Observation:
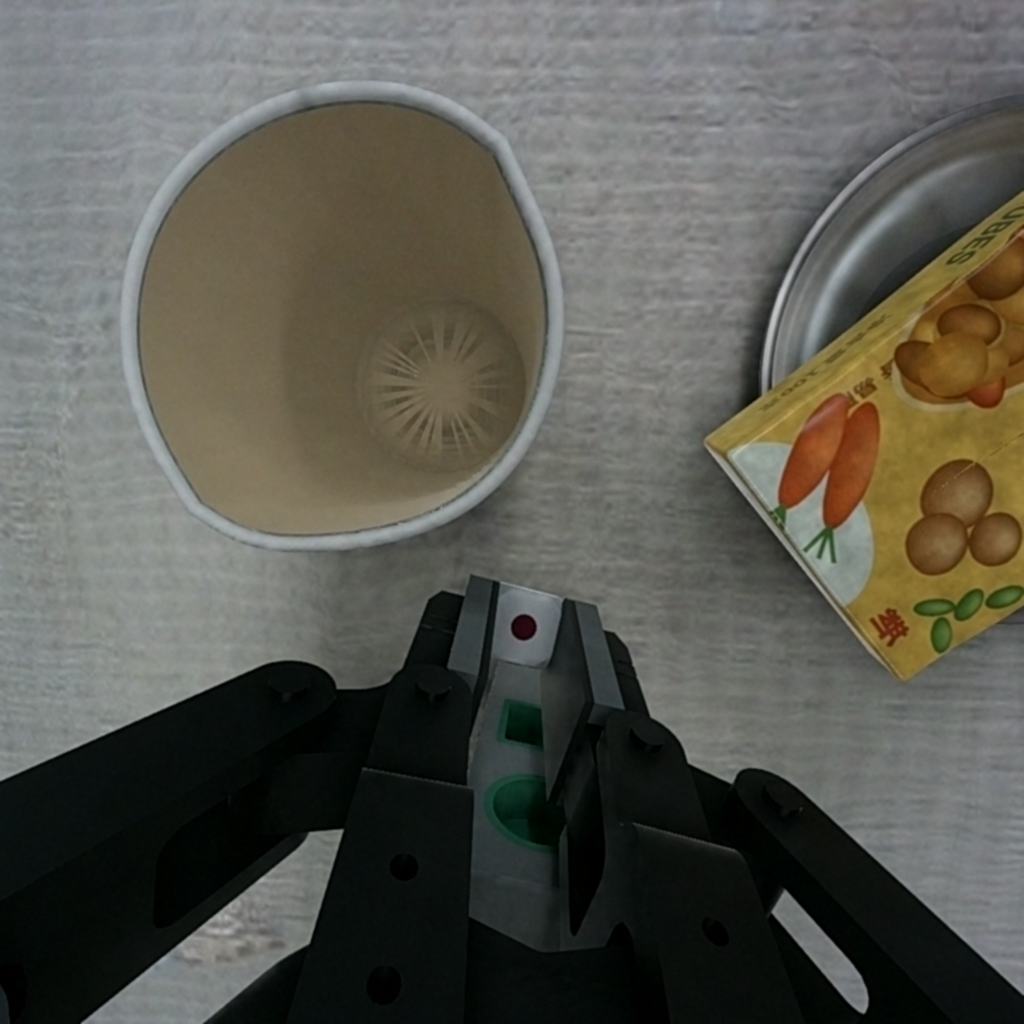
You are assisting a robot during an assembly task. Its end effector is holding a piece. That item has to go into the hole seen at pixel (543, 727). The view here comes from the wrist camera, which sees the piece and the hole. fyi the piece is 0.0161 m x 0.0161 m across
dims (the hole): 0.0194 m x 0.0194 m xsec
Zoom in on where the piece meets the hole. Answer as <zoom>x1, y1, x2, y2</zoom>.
<zoom>220, 500, 630, 910</zoom>
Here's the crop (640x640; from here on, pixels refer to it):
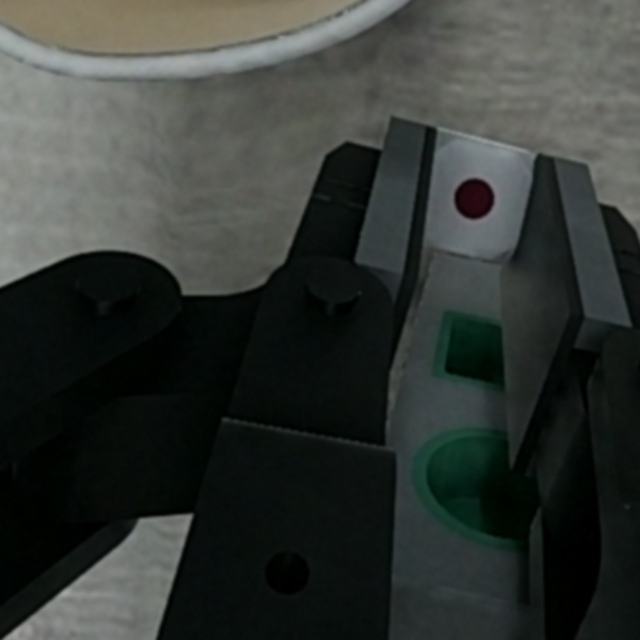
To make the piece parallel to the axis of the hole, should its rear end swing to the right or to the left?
left
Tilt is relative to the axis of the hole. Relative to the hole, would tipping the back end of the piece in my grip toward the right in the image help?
No
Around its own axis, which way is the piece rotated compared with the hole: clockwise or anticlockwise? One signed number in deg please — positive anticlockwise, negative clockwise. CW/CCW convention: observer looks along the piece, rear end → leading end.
+8
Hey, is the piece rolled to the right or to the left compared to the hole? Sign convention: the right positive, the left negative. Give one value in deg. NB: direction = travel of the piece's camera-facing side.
+8
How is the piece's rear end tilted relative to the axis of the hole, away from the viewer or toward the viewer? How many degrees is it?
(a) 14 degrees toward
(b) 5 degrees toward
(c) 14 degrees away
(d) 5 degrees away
c
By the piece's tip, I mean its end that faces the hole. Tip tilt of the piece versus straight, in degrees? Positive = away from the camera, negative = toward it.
-14°
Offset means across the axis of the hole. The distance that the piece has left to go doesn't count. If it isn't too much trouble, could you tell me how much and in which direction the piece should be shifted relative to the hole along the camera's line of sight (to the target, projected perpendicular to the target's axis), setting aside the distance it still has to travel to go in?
15.6 mm away from the camera
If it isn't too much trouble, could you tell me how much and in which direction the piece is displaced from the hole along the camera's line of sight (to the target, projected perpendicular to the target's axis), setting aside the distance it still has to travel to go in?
15.6 mm toward the camera
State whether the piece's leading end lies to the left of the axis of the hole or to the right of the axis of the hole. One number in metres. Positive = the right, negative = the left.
-0.0111
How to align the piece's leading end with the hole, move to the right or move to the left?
right
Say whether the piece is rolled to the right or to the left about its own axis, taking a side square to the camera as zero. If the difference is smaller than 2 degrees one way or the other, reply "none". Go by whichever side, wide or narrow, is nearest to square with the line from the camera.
right
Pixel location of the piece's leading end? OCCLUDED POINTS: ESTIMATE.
(454, 245)
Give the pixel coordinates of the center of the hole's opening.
(505, 354)
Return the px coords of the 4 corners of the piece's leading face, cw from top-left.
(399, 223), (497, 247), (515, 269), (404, 242)
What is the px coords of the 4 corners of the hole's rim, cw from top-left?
(453, 316), (559, 338), (564, 398), (443, 372)
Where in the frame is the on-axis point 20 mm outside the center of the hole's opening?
(527, 242)
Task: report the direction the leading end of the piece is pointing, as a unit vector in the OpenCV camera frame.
[-0.25, 0.96, -0.10]
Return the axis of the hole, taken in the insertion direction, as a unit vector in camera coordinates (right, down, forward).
[-0.18, 0.98, 0.13]
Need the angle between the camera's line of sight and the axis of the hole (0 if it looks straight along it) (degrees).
62
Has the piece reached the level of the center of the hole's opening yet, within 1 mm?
no
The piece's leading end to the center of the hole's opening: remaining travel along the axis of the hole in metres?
0.0232 m
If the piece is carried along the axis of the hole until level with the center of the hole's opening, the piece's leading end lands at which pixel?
(427, 389)
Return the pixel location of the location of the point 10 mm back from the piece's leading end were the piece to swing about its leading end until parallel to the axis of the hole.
(466, 180)
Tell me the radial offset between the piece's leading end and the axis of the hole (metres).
0.0192
